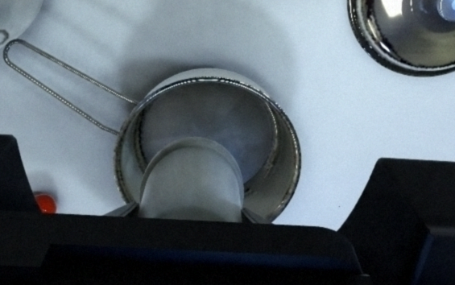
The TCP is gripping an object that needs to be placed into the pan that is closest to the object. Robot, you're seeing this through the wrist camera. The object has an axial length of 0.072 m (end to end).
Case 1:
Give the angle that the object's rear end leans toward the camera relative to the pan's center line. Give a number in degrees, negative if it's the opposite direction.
12.6
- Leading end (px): (192, 188)
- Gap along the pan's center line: 27 mm
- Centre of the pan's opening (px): (207, 165)
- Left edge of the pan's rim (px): (117, 163)
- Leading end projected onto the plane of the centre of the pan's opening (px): (194, 151)
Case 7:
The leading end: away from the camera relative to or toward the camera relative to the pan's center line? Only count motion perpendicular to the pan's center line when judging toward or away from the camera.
Toward
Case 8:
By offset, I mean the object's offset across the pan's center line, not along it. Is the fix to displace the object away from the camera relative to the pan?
Yes
